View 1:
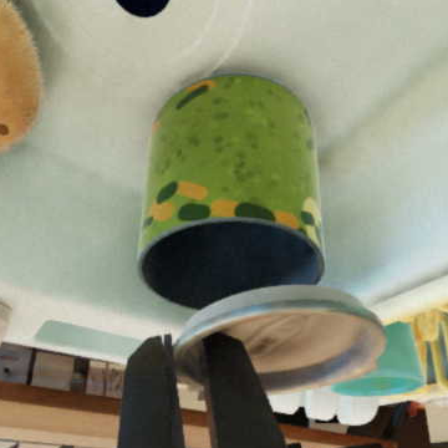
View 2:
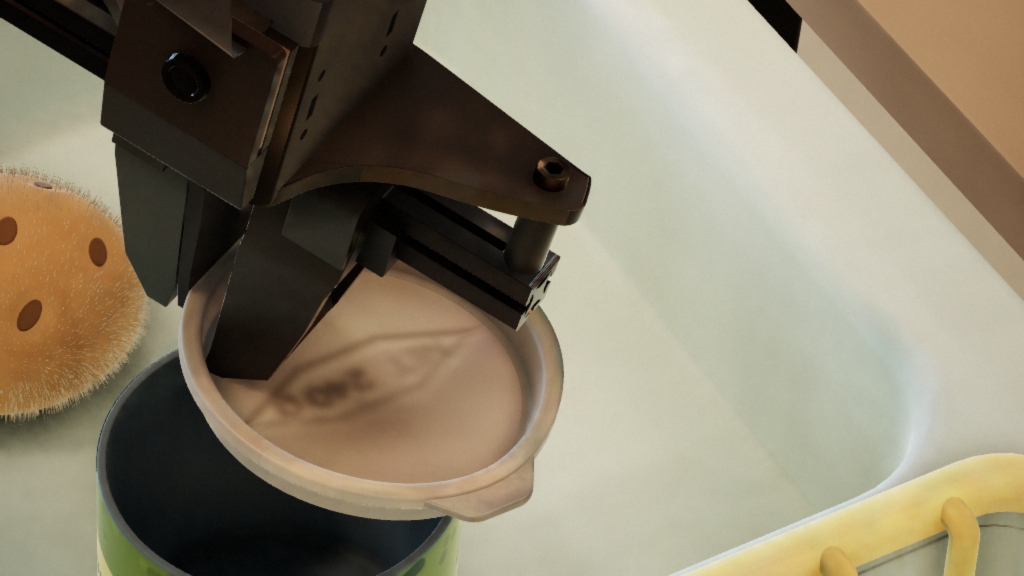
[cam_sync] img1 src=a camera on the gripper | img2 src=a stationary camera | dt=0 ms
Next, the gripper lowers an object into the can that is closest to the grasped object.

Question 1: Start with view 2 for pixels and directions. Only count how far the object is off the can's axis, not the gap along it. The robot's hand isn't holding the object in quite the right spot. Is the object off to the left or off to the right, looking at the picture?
It's off to the right.
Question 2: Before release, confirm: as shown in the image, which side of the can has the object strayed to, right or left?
Right
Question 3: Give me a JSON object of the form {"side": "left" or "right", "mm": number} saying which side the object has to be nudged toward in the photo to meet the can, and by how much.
{"side": "left", "mm": 13.4}
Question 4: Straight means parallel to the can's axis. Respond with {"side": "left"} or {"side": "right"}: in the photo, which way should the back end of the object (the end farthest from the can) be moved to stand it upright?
{"side": "left"}
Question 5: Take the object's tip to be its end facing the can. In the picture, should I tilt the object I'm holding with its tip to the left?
No
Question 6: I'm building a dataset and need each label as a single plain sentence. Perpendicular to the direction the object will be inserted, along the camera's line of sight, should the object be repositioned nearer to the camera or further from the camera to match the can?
It should be repositioned further from the camera.
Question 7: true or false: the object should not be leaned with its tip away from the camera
false
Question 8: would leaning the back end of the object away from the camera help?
no
